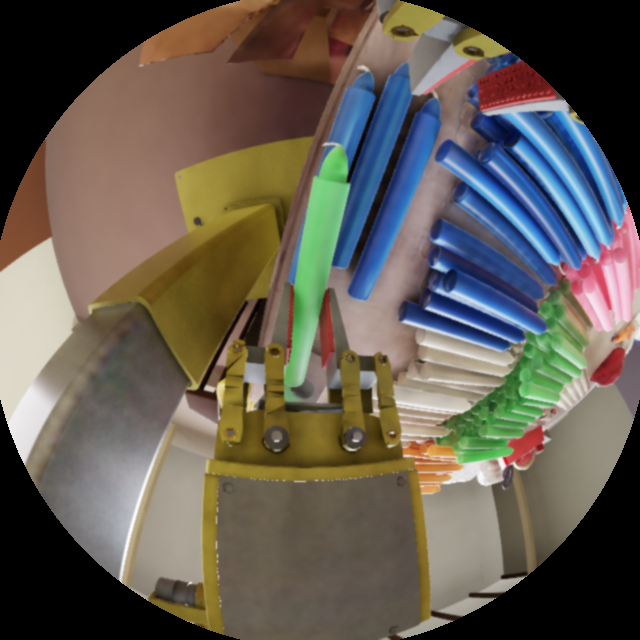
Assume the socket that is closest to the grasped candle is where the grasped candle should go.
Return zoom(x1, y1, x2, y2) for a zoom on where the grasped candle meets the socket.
zoom(230, 310, 330, 410)
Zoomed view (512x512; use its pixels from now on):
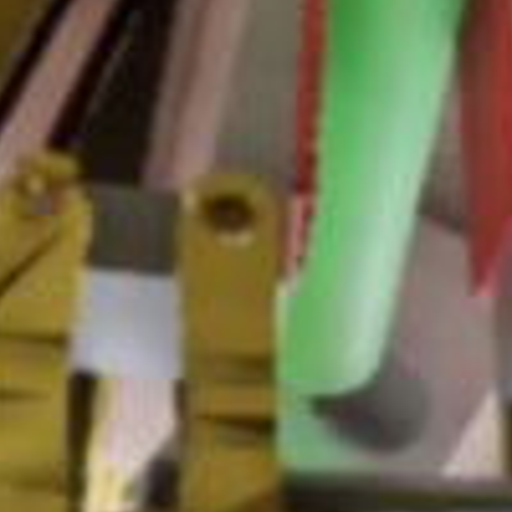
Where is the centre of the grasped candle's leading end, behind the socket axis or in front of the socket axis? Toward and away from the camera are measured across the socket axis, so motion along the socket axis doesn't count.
In front
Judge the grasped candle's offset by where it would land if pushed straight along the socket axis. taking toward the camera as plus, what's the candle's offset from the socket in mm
+4.9 mm
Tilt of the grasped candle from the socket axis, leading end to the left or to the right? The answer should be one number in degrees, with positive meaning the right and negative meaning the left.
6
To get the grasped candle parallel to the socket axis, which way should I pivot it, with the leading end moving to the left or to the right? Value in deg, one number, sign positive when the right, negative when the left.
-6
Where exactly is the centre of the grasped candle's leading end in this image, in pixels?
[321, 350]
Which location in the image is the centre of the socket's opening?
[370, 399]
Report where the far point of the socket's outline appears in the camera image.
[387, 352]
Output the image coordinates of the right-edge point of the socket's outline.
[430, 421]
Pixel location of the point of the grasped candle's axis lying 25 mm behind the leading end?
[336, 265]
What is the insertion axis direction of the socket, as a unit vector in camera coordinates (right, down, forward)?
[-0.29, 0.76, 0.59]
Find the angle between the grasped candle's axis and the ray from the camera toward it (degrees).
39
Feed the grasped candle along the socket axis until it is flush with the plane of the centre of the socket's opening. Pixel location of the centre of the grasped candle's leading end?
[306, 394]
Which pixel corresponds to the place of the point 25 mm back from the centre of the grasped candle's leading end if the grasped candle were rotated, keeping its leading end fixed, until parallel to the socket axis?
[349, 271]
